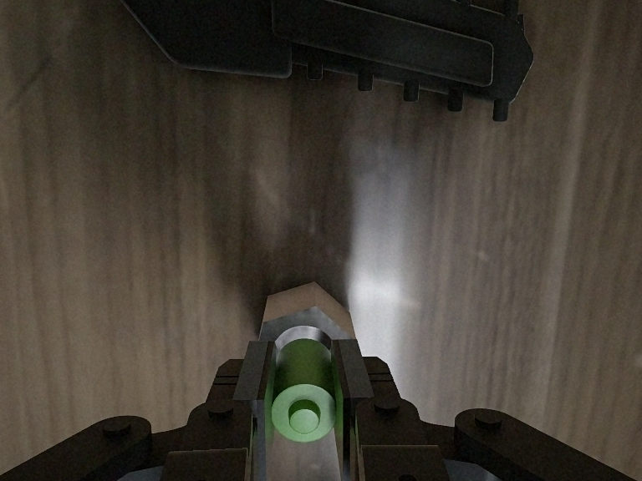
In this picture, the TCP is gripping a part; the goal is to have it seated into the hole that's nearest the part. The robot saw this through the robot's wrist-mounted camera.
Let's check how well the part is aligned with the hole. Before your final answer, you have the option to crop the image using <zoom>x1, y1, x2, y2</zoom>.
<zoom>230, 330, 380, 480</zoom>
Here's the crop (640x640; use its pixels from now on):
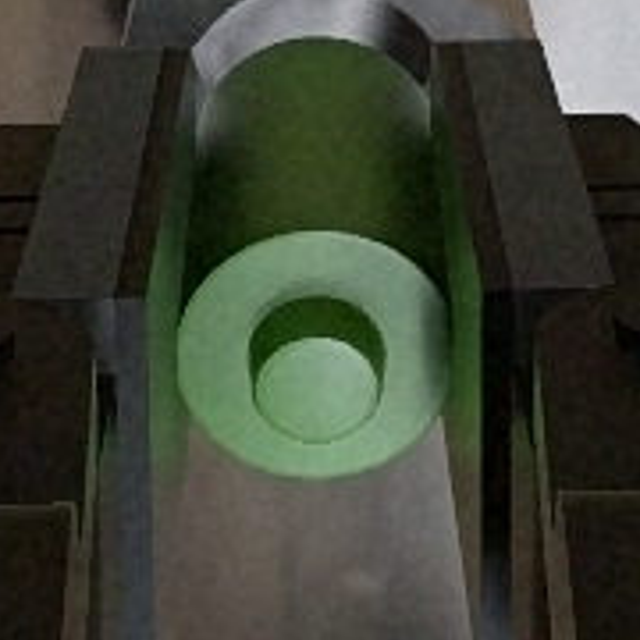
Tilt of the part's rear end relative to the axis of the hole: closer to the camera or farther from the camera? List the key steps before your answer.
If it were straight, the part would be seen about 24° from end-on
It's seen about 29° from end-on
Its rear end leans 29 - 24 = 5° farther from the camera, so its leading end points closer to the camera
So: Farther
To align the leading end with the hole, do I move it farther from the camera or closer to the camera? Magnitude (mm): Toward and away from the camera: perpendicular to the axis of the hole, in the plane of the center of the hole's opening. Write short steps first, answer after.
Leading end at [317, 144], hole at [315, 114]
Gap along the axis ≈ 3.9 mm
Pushed straight in, it lands at [317, 120]
Its miss has a component of 6.1 px farther from the camera
Scale that way ≈ 13.82 px/mm
Offset = 6.1 / 13.82 = 0.4 mm
So: Closer, 0.4 mm
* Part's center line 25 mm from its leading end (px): [316, 361]
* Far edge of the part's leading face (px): [316, 252]
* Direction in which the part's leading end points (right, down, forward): [-0.03, -0.29, 0.96]
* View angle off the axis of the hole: 23°
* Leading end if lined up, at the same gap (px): [314, 138]
